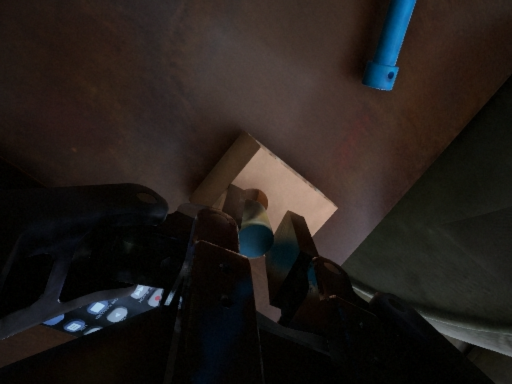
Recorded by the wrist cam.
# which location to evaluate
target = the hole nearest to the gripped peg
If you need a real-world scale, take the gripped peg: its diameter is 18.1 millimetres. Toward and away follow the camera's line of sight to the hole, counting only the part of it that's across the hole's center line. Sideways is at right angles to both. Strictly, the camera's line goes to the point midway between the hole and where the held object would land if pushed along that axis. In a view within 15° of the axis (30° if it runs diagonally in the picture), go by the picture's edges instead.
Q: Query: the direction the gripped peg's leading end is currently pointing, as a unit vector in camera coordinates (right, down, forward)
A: [-0.16, -0.50, 0.85]
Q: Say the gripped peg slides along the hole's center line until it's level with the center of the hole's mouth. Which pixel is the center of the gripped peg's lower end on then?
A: (243, 212)
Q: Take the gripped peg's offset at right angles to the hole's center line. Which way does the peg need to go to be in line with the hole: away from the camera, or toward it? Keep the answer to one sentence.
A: It needs to go toward the camera.
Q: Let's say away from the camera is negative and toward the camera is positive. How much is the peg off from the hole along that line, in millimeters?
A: -1.1 mm
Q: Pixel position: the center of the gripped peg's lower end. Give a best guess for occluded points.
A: (245, 215)
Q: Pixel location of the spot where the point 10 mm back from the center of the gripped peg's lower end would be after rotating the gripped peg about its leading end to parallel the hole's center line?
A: (253, 228)
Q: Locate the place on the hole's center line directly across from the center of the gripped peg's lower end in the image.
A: (250, 210)
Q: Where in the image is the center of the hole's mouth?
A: (248, 207)
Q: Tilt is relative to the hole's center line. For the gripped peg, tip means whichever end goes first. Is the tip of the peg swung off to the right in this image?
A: Yes.
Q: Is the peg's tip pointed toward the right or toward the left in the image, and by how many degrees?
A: Toward the right, 11°
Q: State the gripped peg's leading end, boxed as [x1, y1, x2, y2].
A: [225, 198, 266, 232]
